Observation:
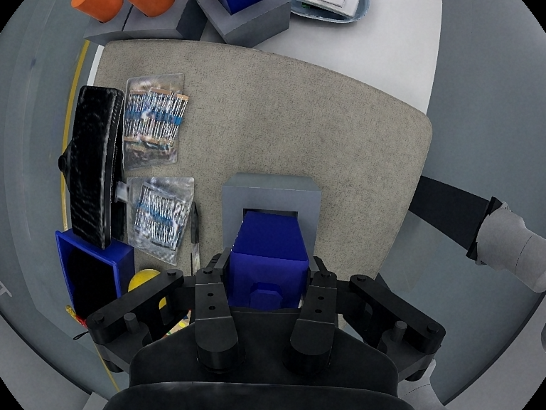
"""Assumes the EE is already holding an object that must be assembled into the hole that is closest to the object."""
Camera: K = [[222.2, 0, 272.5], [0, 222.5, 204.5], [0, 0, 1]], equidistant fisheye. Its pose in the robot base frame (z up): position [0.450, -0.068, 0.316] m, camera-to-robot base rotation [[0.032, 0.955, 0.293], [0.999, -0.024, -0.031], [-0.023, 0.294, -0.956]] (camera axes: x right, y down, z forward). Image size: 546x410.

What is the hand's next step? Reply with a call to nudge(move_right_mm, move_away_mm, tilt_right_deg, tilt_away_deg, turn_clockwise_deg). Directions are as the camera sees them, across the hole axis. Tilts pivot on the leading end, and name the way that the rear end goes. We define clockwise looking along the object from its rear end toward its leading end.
nudge(0.1, 0.6, -1, 2, -4)
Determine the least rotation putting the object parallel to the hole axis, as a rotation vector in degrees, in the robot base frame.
[1, 2, 0]
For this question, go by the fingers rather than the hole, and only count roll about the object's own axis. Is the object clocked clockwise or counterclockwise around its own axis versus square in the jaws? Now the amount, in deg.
6 degrees clockwise
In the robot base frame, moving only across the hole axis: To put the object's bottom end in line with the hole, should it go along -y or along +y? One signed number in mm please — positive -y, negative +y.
0.0
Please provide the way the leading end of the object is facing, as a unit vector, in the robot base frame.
[0.03, -0.02, -1.00]
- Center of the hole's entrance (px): (269,234)
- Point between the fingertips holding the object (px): (267,264)
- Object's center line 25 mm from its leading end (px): (268,249)
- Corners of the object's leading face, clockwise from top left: (246,210), (297,217), (289,261), (242,255)
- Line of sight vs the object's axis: 24 degrees
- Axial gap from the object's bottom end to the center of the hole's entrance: 5.7 mm
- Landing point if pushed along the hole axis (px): (269,234)
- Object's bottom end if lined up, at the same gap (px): (268,237)
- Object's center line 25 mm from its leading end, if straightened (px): (267,250)
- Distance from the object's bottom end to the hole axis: 0.6 mm
